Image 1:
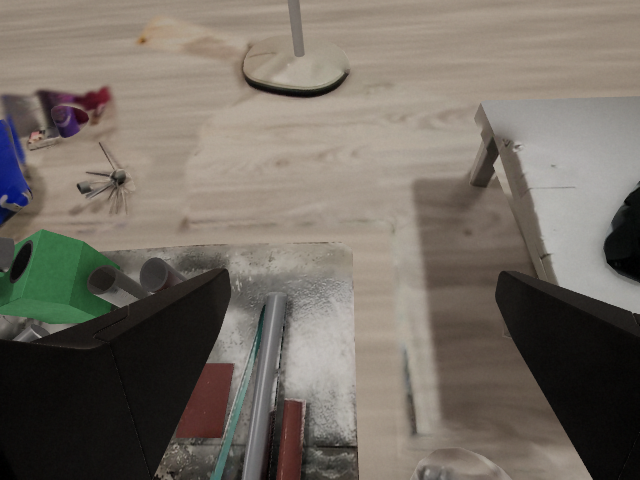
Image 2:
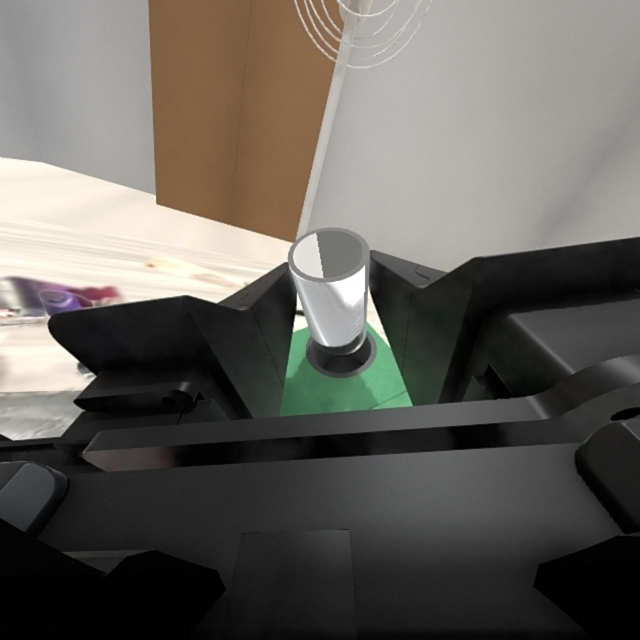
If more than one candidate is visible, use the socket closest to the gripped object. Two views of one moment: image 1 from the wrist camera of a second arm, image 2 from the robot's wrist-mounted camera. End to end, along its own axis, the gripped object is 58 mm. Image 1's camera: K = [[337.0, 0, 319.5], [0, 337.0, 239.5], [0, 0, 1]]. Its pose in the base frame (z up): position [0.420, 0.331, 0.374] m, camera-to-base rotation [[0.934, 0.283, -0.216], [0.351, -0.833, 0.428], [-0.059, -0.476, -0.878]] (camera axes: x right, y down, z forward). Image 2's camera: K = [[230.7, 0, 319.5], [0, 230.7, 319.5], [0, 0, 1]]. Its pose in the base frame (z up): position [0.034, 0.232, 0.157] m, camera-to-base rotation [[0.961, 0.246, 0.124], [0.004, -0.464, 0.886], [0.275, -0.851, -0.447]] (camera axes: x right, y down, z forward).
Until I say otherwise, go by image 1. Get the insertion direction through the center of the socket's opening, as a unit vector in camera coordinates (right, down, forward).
[0.52, 0.32, 0.79]
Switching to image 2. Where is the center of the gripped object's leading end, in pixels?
(337, 330)
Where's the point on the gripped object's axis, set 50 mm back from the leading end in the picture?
(329, 267)
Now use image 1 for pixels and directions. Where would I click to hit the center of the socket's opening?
(21, 261)
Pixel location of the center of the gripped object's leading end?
(8, 255)
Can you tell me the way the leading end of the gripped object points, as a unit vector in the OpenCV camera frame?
[0.55, 0.13, 0.82]
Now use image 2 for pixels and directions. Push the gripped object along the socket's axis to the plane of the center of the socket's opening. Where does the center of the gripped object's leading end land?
(339, 343)
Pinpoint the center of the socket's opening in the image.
(339, 346)
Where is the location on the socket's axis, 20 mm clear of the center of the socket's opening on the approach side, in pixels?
(336, 323)
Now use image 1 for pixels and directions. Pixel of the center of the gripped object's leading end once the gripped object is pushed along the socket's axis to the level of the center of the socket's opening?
(22, 258)
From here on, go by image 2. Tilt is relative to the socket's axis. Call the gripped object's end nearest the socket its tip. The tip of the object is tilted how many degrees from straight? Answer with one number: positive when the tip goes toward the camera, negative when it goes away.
-11°
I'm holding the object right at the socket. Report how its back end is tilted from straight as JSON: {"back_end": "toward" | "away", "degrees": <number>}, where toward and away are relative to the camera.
{"back_end": "toward", "degrees": 11}
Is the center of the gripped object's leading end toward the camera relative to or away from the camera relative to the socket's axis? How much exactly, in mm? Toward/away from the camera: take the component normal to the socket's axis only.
away, 3 mm
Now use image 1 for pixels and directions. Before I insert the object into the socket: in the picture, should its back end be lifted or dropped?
Lifted
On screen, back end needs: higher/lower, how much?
Higher, 11°
